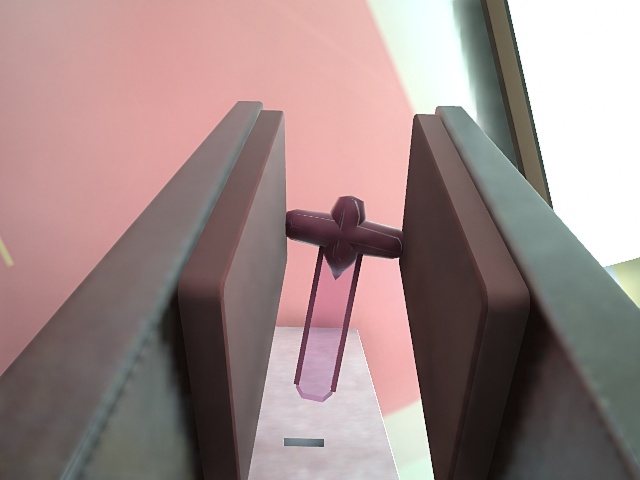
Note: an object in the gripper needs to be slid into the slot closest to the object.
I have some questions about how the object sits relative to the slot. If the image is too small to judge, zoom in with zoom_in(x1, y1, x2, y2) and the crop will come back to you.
zoom_in(120, 120, 480, 480)
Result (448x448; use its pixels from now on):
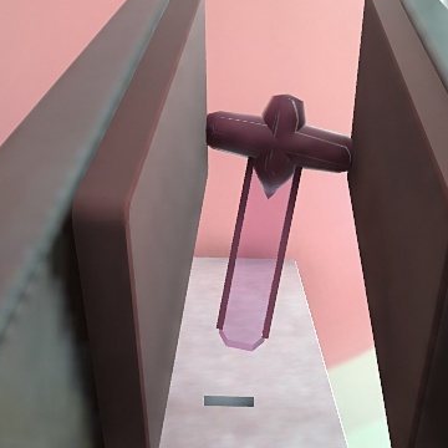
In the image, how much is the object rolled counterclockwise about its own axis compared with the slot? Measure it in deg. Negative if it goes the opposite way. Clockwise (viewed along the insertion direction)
-4
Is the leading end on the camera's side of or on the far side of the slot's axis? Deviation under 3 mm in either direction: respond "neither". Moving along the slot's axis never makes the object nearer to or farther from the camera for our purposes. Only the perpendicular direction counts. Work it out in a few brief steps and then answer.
Leading end at (239, 345), slot at (228, 401)
Gap along the axis ≈ 12.3 mm
Pushed straight in, it lands at (237, 440)
Its miss has a component of 38.9 px towards the camera
Scale that way ≈ 3.87 px/mm
Offset = 38.9 / 3.87 = 10.1 mm
Answer: Camera's side
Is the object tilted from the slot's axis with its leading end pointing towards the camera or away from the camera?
Away
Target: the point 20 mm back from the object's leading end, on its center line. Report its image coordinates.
(270, 187)
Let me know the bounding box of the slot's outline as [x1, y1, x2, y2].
[202, 395, 254, 406]
